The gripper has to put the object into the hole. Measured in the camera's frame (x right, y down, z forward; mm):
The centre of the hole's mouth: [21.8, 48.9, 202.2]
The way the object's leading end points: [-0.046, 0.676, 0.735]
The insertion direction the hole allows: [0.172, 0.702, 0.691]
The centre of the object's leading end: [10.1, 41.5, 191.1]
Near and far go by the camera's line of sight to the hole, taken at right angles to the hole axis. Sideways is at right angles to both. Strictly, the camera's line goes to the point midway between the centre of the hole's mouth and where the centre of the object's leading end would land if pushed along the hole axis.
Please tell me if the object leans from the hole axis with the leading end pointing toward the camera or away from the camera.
Away
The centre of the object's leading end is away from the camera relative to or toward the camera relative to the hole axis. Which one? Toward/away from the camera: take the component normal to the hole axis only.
Toward
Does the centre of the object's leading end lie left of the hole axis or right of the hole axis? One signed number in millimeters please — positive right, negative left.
-9.5
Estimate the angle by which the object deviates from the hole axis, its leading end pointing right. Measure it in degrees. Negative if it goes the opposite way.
-12
